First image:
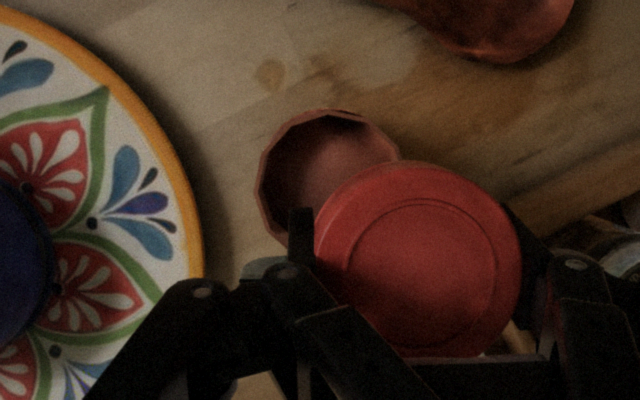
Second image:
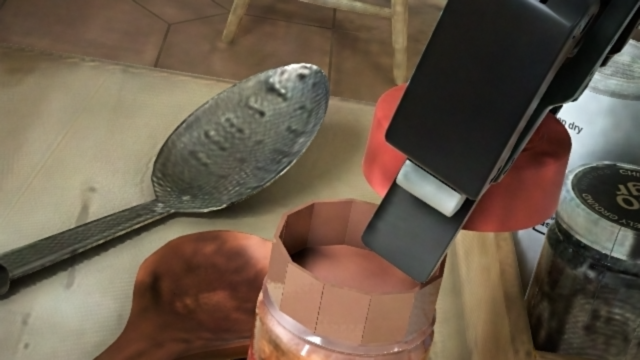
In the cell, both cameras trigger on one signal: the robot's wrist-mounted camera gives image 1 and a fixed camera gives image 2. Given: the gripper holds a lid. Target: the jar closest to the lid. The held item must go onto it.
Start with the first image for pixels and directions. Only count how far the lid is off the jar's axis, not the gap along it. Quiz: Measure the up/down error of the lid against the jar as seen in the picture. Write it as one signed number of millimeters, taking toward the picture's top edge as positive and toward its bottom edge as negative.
-18 mm
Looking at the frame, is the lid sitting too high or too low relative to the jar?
Too low
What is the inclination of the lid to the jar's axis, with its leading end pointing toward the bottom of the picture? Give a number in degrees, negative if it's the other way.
1
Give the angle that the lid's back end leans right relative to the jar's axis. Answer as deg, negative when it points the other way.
1
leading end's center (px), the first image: [404, 257]
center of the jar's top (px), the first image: [331, 189]
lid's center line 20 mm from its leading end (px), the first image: [419, 275]
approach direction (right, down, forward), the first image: [-0.02, -0.14, 0.99]
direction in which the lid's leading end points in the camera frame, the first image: [-0.04, -0.12, 0.99]
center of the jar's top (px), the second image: [361, 244]
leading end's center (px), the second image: [460, 181]
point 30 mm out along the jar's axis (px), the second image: [380, 152]
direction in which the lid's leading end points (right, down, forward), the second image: [-0.15, 0.87, 0.47]
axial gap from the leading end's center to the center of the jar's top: 19 mm
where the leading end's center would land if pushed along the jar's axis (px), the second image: [445, 238]
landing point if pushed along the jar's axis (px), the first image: [393, 242]
